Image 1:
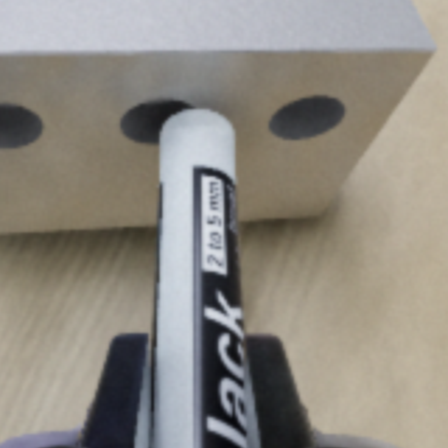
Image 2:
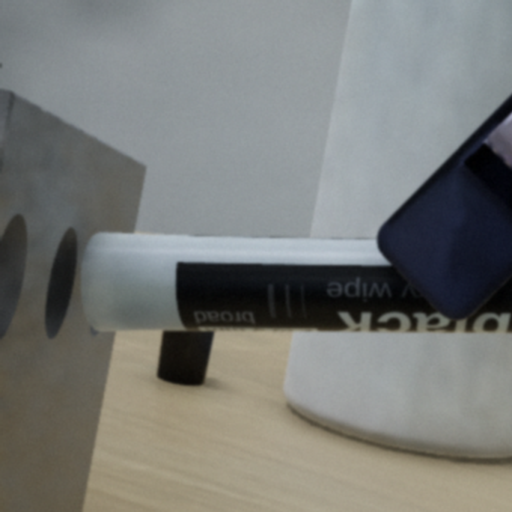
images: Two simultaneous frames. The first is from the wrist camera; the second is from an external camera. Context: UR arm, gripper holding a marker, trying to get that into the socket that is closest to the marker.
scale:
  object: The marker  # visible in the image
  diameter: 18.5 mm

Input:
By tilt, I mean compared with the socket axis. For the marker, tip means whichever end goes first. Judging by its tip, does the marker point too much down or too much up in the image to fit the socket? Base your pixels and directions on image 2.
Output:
down

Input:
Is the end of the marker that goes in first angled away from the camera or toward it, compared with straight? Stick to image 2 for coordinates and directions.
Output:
away

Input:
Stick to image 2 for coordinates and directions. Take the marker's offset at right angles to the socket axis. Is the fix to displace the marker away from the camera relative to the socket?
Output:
No

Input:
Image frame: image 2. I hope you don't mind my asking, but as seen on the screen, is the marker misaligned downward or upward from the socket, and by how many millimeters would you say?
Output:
Upward, 1 mm

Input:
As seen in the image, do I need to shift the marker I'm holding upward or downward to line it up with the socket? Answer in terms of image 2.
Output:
downward

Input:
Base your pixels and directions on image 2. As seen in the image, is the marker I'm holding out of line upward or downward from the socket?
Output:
upward
